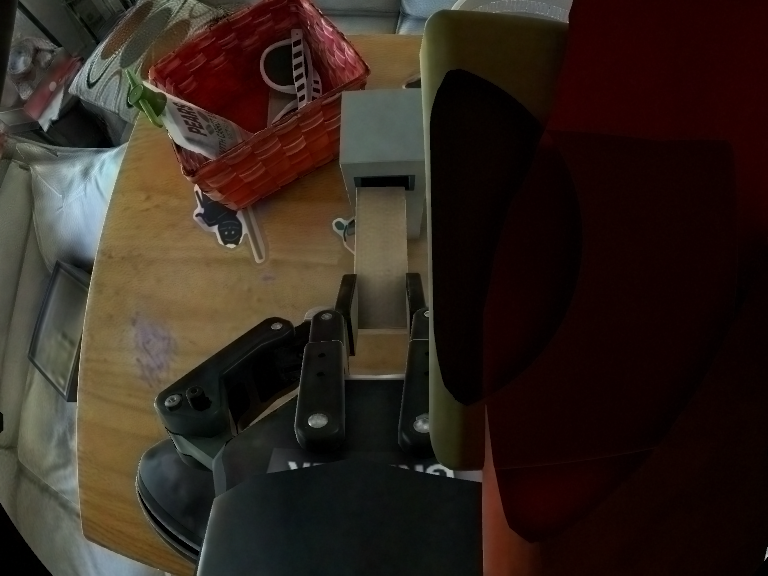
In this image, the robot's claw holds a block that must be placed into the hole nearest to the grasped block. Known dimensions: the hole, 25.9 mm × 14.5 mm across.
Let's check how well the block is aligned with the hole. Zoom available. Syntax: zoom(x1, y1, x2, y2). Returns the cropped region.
zoom(250, 130, 480, 360)
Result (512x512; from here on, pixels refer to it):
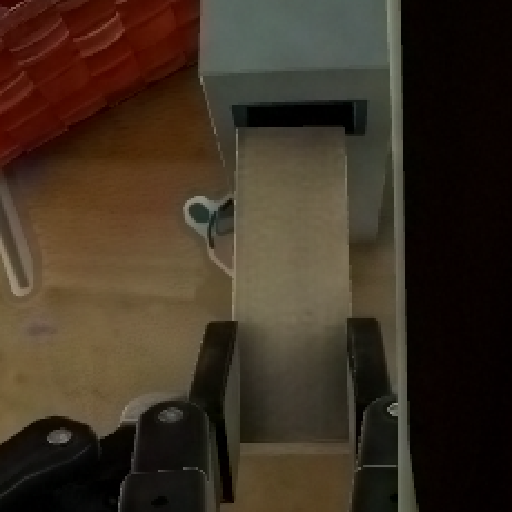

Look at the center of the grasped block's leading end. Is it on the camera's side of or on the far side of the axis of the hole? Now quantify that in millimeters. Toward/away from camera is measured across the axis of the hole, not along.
6.1 mm to the far side

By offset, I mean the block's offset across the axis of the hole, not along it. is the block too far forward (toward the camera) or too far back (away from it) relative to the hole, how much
too far back, 6.1 mm

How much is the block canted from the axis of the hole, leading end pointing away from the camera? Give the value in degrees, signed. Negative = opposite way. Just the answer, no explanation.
4.2

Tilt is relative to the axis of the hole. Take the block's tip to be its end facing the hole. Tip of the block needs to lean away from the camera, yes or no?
No

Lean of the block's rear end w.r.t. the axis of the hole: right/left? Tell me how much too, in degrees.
1.1 degrees left

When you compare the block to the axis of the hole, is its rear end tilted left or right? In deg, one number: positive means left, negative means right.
1.1
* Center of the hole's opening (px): (300, 119)
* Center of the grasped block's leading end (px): (291, 140)
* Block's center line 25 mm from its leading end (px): (291, 234)
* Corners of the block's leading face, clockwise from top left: (236, 126), (345, 125), (342, 155), (240, 156)
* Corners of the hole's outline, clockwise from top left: (242, 107), (356, 102), (355, 132), (247, 136)
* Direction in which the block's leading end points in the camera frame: [-0.01, -0.95, 0.30]
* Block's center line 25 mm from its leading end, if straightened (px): (293, 237)
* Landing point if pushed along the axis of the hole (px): (291, 132)
